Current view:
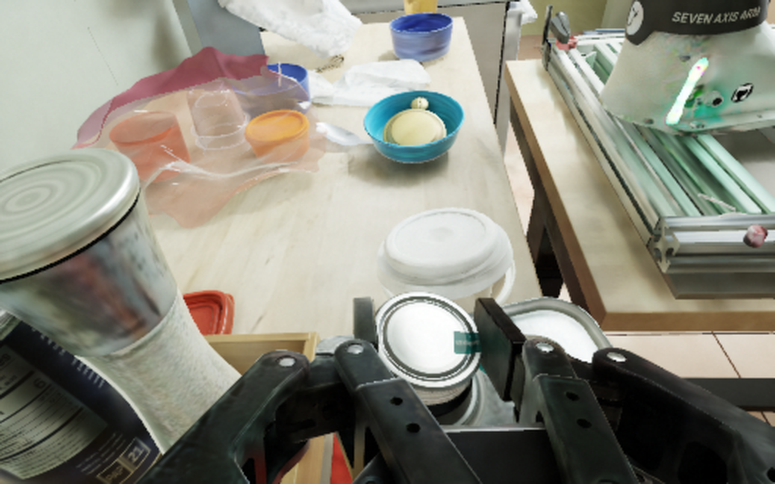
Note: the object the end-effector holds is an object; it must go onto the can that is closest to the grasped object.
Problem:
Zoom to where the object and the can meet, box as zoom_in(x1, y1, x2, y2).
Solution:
zoom_in(330, 270, 530, 470)
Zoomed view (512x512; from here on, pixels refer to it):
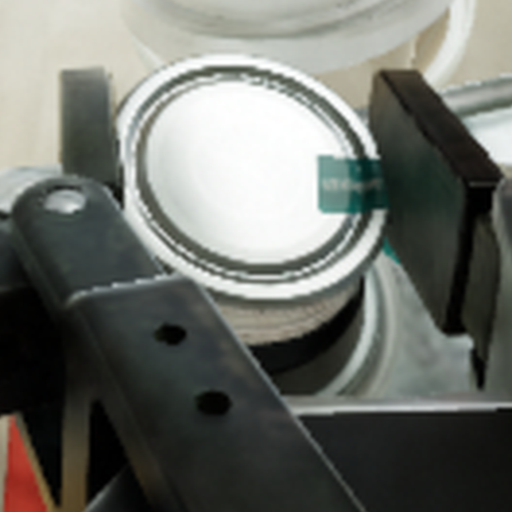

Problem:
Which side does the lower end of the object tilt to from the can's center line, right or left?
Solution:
left

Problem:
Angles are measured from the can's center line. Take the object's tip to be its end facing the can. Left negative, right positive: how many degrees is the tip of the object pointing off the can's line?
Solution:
-12°

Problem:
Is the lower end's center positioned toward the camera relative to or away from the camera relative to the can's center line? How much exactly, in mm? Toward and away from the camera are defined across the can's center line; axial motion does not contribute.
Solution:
away, 2 mm

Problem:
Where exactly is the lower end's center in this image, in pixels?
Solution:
(231, 213)

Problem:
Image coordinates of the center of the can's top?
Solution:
(244, 259)

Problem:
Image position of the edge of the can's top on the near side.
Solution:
(249, 379)

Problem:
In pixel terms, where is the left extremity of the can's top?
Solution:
(123, 261)

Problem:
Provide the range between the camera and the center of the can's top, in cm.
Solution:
18.2 cm

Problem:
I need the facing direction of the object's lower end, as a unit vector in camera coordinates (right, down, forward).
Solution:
[-0.14, 0.71, 0.69]

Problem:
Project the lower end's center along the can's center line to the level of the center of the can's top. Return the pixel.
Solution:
(233, 245)
